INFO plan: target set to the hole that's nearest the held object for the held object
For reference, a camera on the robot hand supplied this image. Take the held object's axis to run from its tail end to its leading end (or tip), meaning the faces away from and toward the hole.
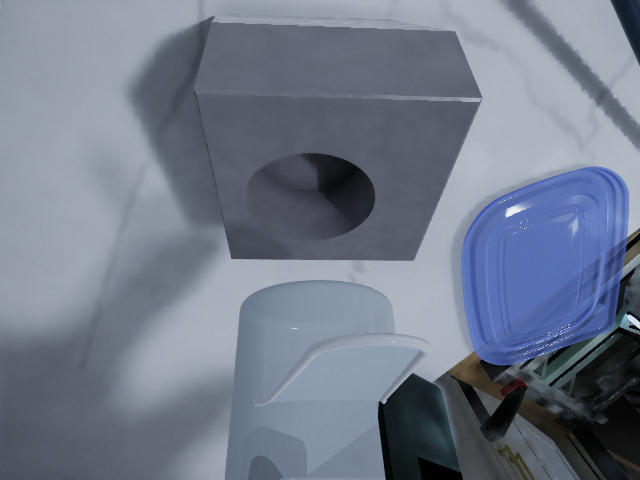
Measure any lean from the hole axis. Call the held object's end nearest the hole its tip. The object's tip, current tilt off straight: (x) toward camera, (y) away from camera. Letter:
x
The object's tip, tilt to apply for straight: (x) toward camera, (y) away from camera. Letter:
y
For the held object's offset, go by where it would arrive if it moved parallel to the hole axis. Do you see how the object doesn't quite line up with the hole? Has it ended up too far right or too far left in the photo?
It's ended up too far right.
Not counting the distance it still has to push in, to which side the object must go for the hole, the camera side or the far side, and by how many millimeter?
To the far side, 1.5 mm.
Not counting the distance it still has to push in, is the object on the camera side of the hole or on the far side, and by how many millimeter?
On the camera side, 1.5 mm.
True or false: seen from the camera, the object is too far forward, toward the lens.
True
